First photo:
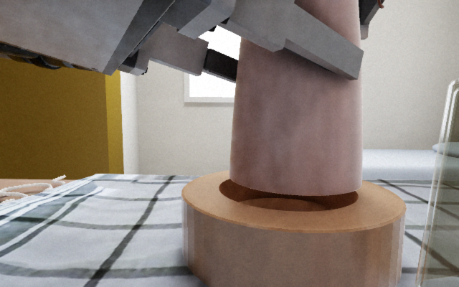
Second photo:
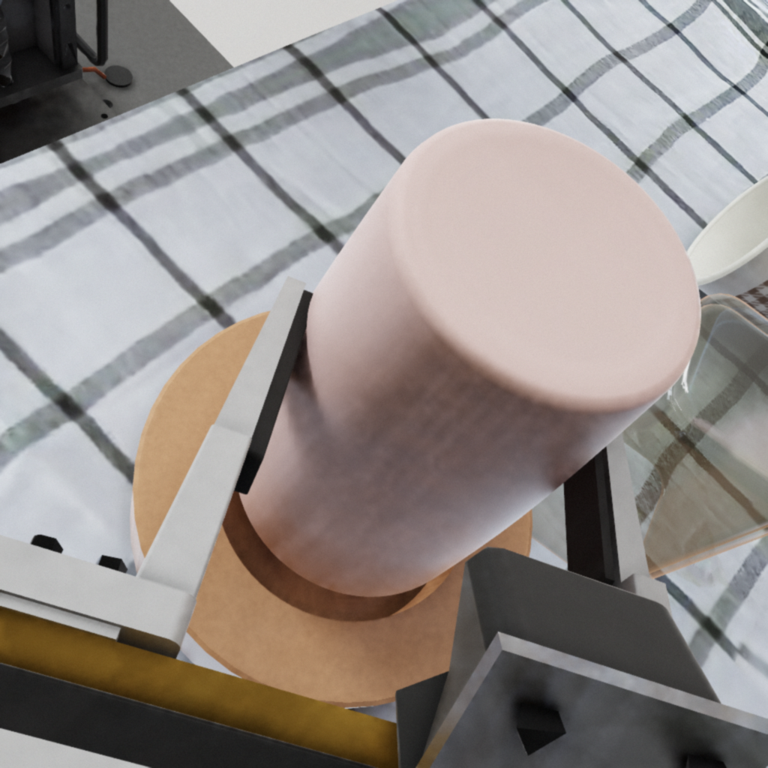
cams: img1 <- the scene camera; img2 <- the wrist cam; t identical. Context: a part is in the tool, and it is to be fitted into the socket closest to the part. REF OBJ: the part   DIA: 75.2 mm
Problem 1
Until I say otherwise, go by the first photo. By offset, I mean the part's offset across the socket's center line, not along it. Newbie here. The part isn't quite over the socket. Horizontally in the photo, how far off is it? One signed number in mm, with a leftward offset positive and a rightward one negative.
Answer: -3.8 mm
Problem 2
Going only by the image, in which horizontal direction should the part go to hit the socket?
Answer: Leftward
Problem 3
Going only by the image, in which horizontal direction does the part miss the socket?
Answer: Rightward
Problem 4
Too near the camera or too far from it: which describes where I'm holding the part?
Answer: Too far from it.
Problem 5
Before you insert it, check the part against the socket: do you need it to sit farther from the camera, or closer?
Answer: Closer
